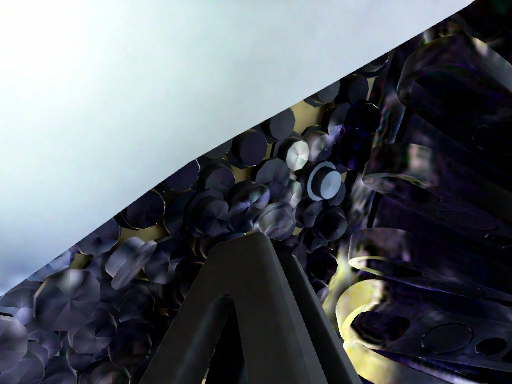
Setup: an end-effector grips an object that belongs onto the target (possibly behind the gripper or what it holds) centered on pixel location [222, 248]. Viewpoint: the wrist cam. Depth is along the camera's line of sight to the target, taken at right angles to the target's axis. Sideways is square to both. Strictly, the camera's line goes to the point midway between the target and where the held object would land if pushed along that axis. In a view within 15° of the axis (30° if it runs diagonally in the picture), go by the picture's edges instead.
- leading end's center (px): (229, 253)
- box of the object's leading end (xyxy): [207, 230, 250, 275]
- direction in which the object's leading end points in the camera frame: [-0.58, -0.37, 0.73]
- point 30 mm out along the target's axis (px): (294, 309)
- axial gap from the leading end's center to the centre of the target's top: 7.0 mm
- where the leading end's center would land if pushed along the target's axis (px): (215, 241)

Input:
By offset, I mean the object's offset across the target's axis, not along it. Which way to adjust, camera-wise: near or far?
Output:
Far.

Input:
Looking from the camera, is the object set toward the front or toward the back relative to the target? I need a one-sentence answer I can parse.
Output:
It is set toward the front.
